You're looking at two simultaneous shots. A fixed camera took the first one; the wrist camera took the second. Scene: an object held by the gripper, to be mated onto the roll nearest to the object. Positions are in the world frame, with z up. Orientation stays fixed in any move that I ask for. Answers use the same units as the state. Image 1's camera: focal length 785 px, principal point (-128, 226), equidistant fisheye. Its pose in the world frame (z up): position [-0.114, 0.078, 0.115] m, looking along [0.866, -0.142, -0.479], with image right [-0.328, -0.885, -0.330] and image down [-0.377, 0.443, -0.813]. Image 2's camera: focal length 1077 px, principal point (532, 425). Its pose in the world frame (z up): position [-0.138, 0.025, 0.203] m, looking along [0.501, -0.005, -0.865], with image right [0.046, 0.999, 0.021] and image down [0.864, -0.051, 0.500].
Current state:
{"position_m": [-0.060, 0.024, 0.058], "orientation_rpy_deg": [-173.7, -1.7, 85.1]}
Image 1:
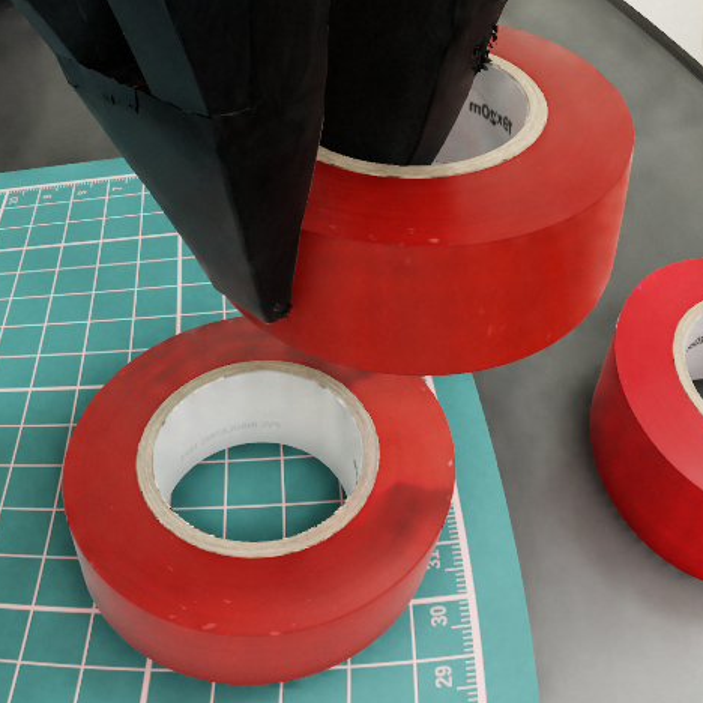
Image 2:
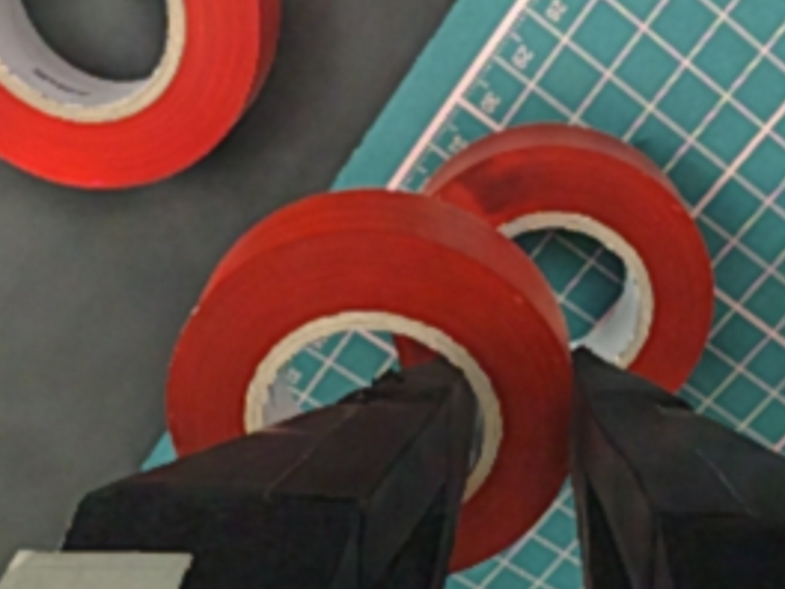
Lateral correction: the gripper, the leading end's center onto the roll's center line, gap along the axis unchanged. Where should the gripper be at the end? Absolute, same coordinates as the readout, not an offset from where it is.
[-0.056, 0.051, 0.058]
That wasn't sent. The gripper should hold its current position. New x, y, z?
[-0.060, 0.024, 0.058]
